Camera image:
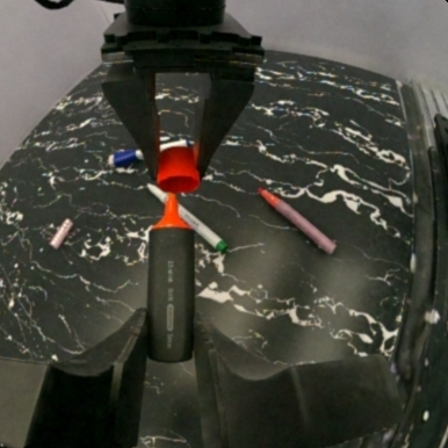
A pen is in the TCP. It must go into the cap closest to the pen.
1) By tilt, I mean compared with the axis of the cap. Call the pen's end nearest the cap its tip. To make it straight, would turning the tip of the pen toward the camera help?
No
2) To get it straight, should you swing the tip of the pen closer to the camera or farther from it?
farther
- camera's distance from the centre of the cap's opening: 17.5 cm
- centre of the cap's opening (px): (178, 184)
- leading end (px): (172, 193)
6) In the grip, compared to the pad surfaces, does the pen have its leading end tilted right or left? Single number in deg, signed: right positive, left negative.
1
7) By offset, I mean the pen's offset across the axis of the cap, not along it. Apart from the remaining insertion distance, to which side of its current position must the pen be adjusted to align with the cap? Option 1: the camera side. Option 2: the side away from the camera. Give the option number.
1
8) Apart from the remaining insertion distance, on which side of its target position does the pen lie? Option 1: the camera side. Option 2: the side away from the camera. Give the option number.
2
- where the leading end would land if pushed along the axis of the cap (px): (171, 186)
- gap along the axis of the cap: 6 mm
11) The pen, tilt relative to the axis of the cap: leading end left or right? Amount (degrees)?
1° right
